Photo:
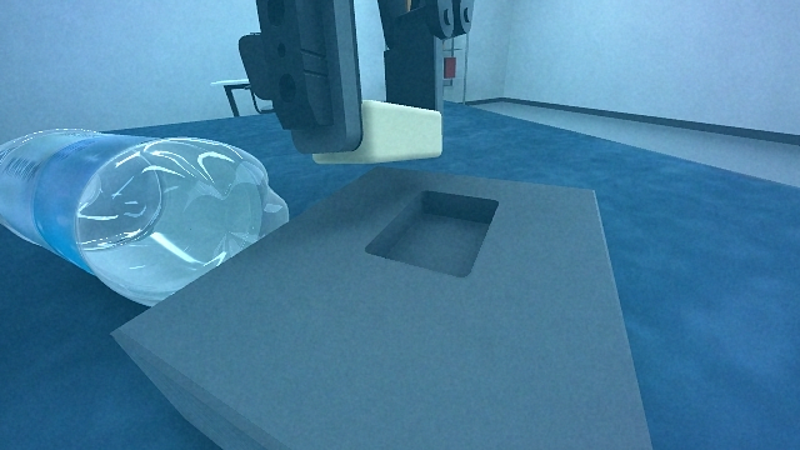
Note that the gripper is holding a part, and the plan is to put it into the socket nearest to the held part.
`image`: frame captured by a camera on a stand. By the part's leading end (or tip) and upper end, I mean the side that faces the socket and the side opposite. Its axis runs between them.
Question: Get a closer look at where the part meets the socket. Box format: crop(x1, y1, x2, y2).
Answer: crop(250, 80, 570, 400)
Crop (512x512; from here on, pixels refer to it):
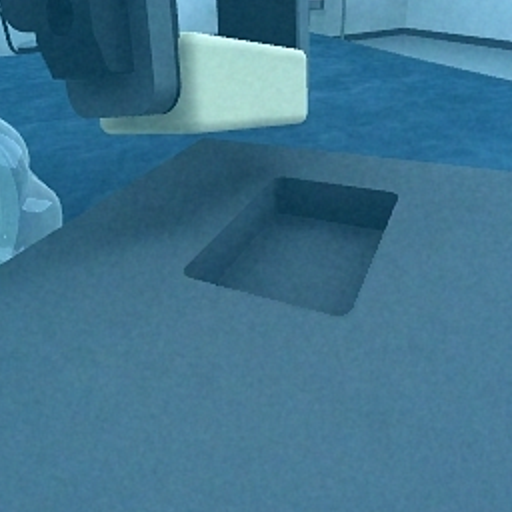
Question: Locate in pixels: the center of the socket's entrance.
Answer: (302, 228)
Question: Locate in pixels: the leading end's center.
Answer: (212, 128)
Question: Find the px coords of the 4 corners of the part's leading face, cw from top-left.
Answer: (98, 135), (222, 125), (309, 122), (195, 134)
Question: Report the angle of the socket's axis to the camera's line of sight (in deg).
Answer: 60°
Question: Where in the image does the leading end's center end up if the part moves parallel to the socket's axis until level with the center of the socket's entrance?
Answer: (217, 181)
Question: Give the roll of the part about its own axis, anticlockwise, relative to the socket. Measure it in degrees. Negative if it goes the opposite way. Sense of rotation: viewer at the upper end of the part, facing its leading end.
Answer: -9
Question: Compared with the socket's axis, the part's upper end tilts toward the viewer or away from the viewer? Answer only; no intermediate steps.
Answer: Away
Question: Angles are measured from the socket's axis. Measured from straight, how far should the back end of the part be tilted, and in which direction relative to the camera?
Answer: 15°, toward the camera
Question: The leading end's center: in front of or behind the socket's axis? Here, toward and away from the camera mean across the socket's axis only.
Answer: Behind
